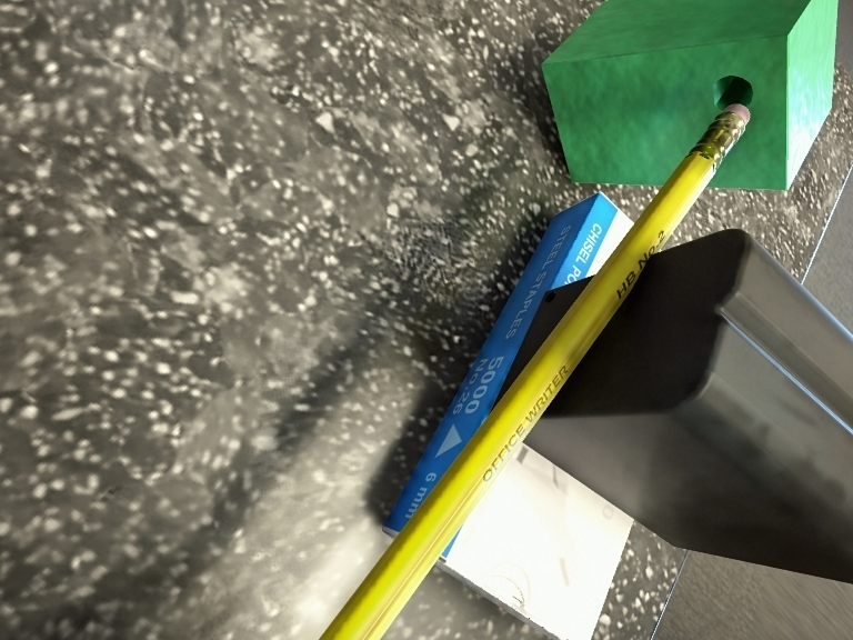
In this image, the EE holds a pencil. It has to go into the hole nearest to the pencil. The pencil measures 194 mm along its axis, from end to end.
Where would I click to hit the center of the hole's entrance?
(731, 94)
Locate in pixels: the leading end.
(737, 113)
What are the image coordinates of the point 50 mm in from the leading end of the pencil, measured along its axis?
(634, 252)
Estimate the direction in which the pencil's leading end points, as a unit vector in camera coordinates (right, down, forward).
[0.62, -0.71, 0.33]
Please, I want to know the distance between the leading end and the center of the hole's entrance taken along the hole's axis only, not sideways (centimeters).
0.5 cm
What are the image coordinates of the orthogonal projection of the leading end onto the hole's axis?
(723, 105)
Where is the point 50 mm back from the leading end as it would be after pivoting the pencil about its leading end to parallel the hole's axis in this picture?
(652, 243)
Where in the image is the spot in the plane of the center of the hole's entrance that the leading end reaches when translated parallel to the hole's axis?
(745, 102)
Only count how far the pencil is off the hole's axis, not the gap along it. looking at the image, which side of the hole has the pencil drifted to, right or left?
right
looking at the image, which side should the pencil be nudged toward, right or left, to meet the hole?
left
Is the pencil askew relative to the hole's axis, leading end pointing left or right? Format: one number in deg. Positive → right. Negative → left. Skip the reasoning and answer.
+2.2
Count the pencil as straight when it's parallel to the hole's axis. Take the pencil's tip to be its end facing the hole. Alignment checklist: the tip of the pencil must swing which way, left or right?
left
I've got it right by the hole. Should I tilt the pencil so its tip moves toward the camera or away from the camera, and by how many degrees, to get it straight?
Tip away from the camera, 5.9°
